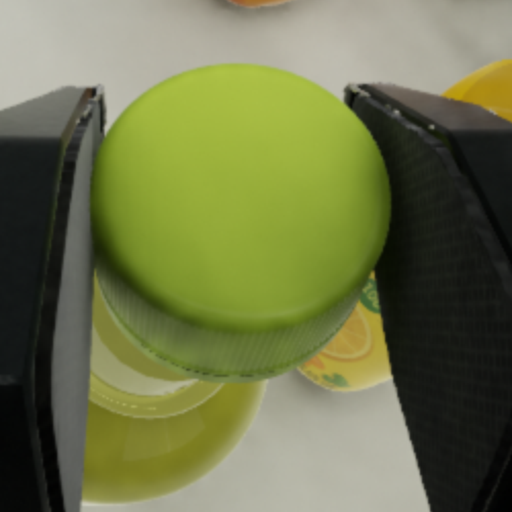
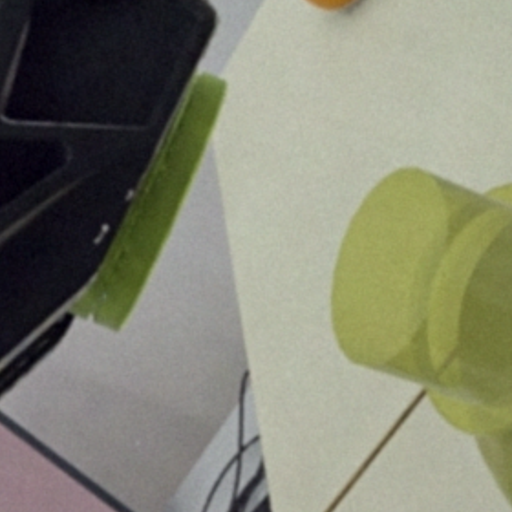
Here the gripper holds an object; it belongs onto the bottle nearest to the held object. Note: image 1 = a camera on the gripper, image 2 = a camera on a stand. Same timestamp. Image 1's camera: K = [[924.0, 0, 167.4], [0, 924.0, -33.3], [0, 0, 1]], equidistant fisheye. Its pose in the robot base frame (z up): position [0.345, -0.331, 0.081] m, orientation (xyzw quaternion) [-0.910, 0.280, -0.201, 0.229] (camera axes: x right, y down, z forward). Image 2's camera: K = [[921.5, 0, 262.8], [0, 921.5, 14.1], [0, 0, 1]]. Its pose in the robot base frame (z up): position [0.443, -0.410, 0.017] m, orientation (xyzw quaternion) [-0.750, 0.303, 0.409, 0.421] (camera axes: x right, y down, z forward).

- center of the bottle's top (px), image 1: (174, 295)
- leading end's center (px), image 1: (229, 257)
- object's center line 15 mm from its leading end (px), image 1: (240, 197)
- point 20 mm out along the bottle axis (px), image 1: (215, 259)
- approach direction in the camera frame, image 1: [-0.24, 0.53, 0.81]
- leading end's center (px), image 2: (176, 203)
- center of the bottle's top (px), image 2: (384, 262)
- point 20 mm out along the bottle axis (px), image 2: (238, 209)
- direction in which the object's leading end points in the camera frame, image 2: [0.91, 0.41, 0.05]
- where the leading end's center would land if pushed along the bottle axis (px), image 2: (379, 276)
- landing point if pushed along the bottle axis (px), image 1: (170, 306)
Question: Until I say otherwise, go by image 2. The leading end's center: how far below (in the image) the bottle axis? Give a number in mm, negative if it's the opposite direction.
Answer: 2
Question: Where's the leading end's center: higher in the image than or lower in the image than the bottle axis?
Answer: lower
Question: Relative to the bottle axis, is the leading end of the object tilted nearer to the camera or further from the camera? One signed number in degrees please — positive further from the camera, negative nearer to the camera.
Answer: -15
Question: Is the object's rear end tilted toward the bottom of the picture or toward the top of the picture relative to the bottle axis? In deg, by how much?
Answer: up, 4 degrees
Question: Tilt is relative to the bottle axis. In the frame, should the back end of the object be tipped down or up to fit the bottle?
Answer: down
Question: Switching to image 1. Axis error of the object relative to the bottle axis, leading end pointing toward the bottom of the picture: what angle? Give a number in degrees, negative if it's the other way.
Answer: 8
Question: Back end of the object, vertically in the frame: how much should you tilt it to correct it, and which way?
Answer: 8°, down
